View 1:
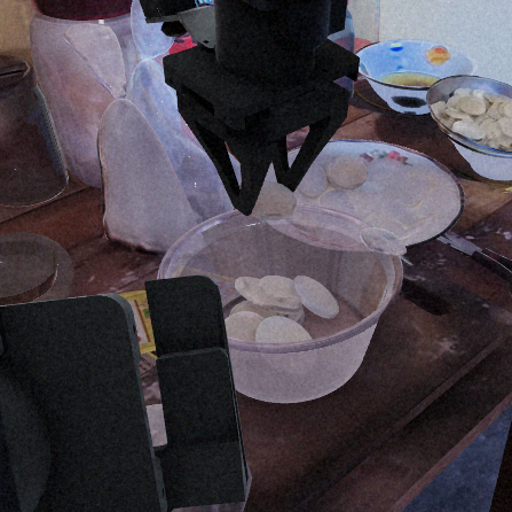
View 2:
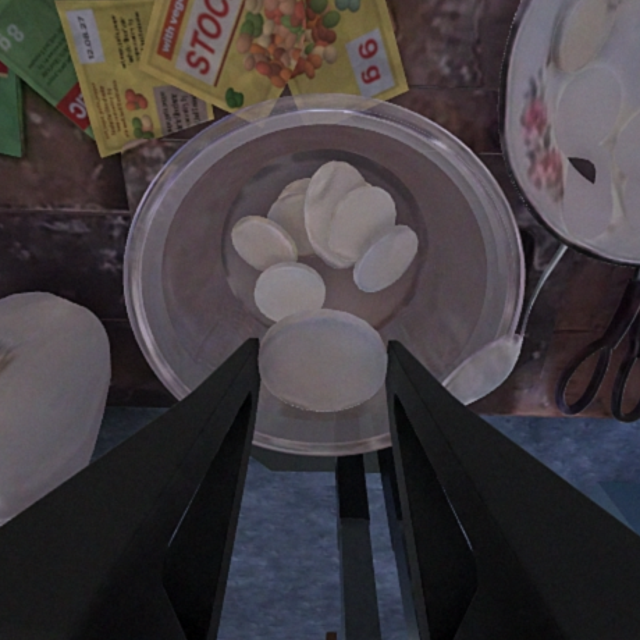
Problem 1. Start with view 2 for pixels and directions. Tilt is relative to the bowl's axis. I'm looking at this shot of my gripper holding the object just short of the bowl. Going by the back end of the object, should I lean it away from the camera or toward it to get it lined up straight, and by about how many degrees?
Toward the camera, 11°
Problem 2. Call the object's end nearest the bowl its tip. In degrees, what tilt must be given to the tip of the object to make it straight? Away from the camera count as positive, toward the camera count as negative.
+11°
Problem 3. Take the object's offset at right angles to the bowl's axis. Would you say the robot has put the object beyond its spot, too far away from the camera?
No
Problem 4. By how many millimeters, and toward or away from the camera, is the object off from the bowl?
10 mm toward the camera.
